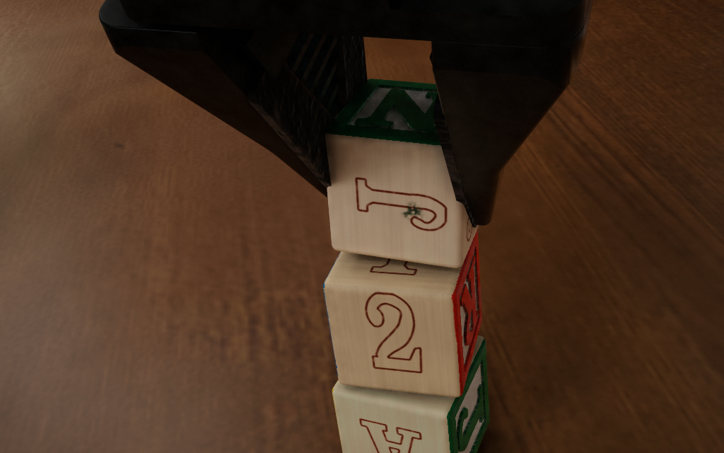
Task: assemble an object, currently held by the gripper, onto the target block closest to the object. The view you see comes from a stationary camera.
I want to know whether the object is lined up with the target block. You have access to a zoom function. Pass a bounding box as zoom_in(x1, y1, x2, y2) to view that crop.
zoom_in(270, 10, 600, 340)
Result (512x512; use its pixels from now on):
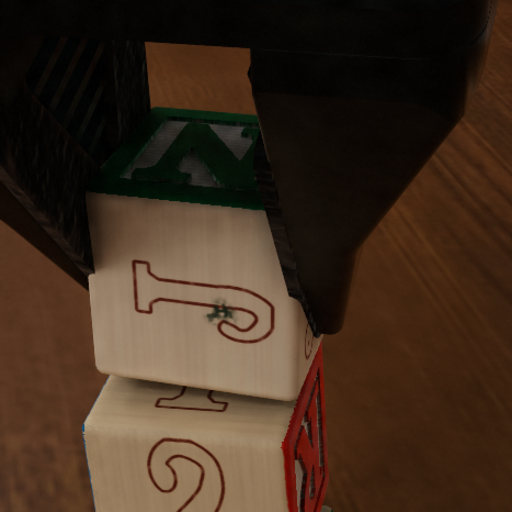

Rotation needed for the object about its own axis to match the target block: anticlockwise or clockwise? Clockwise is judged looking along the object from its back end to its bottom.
anticlockwise

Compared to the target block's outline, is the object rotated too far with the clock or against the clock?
with

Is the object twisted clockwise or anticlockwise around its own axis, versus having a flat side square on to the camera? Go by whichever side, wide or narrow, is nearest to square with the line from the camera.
clockwise

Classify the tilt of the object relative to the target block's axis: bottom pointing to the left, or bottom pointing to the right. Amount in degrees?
3 degrees left

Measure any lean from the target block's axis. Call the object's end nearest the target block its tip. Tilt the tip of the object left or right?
Right

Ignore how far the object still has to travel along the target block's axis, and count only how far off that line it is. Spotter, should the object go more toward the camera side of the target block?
Yes

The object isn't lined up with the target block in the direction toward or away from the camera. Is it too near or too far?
Too far
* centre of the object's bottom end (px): (221, 336)
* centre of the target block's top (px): (204, 373)
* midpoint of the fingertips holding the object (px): (229, 288)
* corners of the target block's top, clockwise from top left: (135, 317), (322, 325), (286, 441), (77, 425)
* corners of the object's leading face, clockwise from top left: (158, 276), (341, 299), (296, 407), (93, 376)
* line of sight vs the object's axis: 58 degrees
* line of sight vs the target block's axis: 57 degrees
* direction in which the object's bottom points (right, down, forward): [0.05, 0.85, 0.53]
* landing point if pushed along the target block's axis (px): (223, 351)
